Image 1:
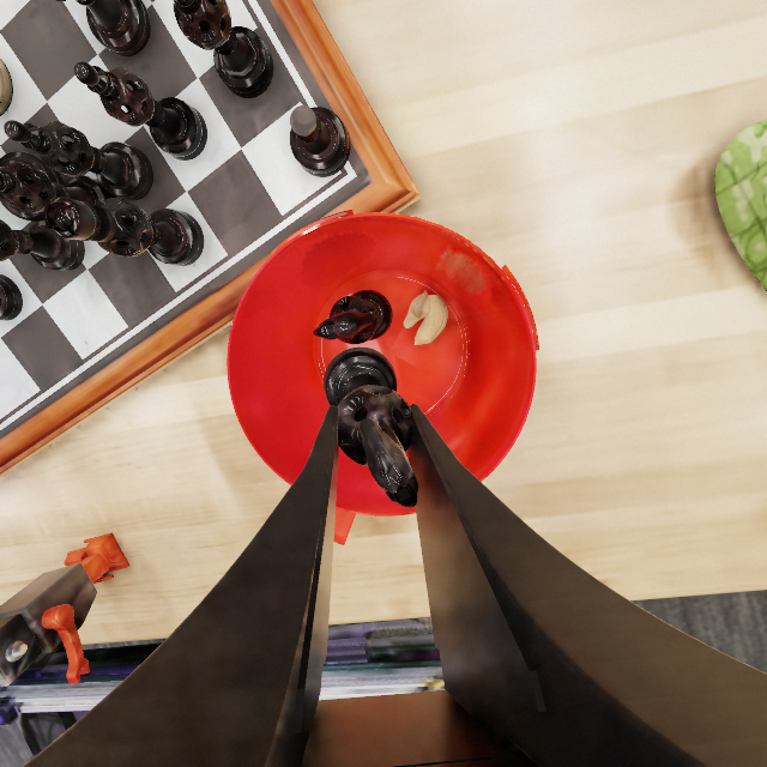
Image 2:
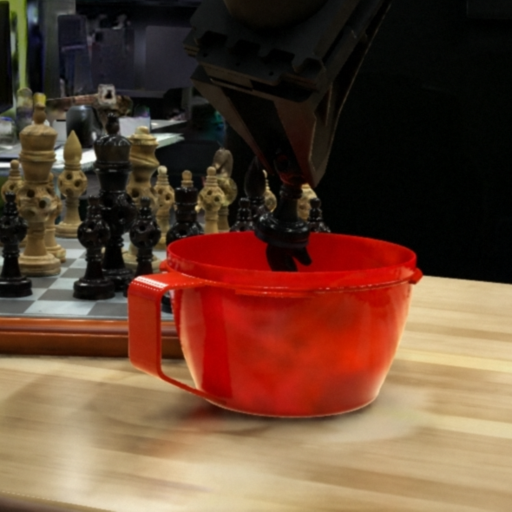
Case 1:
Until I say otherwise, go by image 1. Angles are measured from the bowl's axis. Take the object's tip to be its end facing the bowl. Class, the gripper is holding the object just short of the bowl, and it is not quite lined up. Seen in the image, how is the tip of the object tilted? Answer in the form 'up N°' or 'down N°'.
up 4°
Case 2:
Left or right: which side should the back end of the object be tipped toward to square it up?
Left
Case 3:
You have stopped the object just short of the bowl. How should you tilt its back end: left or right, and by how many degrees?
Left, 14°
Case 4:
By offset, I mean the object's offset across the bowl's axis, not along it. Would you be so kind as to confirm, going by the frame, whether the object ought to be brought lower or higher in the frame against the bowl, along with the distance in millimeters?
Higher, 1.1 mm
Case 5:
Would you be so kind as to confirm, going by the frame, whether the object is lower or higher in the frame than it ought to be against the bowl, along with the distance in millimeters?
Lower, 1.1 mm
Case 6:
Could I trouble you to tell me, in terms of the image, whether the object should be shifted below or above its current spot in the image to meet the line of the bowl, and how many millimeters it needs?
Above, 1.1 mm
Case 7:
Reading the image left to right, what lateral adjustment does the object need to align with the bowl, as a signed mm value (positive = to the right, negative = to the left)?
+6.4 mm
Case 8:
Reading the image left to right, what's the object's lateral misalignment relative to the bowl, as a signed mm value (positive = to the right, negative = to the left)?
-6.4 mm
